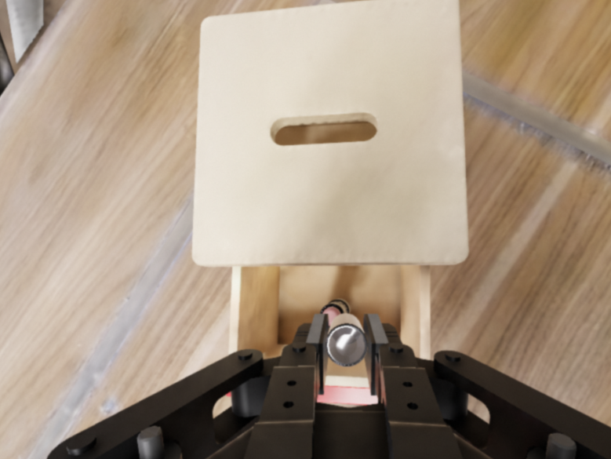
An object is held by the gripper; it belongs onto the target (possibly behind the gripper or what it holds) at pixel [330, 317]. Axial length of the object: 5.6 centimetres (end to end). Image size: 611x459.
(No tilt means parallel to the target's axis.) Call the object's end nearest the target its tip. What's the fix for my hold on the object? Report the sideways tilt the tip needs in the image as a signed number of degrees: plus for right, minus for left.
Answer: 4°
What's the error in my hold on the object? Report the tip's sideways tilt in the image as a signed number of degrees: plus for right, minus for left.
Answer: -4°
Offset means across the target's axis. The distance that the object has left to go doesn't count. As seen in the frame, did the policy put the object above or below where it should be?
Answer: Below
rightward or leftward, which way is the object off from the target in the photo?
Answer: rightward
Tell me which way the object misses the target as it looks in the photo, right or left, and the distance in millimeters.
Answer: Right, 9.3 millimeters
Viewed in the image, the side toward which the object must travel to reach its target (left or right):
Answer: Left
